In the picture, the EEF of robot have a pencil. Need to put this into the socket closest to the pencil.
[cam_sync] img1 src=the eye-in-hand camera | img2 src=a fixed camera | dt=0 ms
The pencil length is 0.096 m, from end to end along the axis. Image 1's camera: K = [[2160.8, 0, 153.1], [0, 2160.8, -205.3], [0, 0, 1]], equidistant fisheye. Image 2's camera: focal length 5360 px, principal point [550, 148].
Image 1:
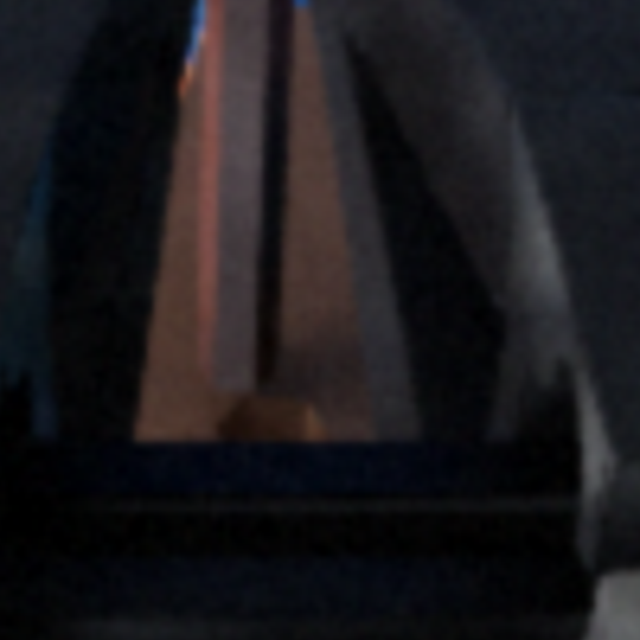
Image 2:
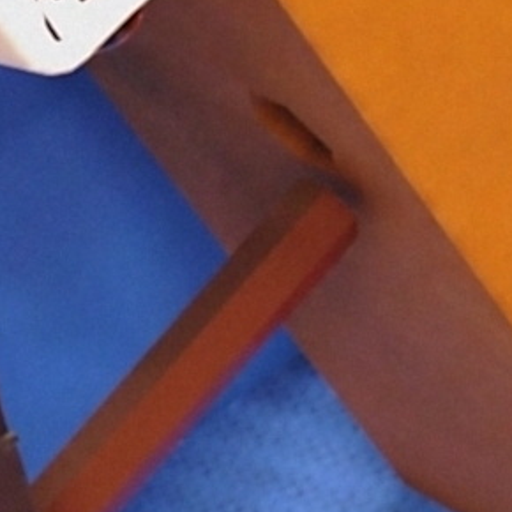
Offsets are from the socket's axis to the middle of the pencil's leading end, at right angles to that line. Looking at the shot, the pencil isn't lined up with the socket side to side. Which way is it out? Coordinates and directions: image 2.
Right
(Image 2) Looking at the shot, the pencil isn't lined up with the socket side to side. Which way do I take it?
Left
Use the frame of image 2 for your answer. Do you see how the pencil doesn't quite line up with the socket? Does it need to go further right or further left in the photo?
It needs to go further left.
